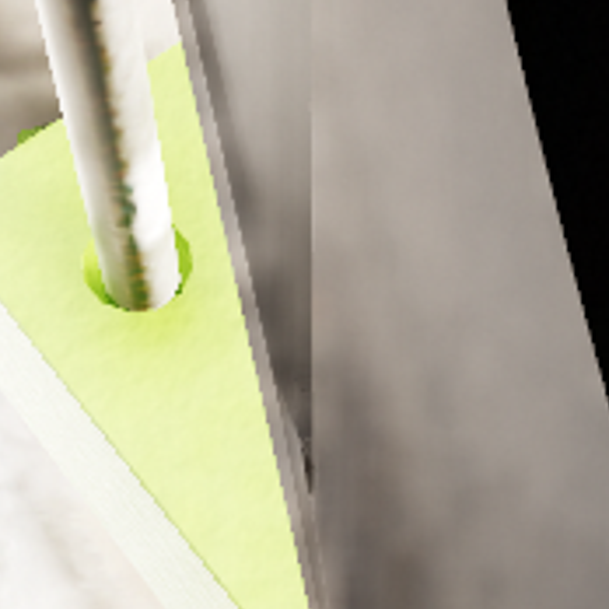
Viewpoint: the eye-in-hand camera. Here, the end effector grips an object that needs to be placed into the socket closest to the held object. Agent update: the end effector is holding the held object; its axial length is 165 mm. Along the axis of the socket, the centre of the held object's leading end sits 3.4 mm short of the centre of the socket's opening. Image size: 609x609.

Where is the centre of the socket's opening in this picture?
[136, 262]

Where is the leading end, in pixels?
[141, 276]

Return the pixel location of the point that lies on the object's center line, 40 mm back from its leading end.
[102, 74]

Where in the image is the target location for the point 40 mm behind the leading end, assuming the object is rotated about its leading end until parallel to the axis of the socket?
[100, 28]

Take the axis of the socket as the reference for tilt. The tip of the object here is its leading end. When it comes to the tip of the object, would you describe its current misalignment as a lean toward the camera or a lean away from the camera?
Away

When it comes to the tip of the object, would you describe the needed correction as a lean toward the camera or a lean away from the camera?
Toward

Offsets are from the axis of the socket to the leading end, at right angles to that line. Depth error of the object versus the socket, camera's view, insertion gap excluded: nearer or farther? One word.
nearer

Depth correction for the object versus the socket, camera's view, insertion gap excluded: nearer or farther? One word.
farther

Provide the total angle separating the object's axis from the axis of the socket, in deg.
5.8 degrees
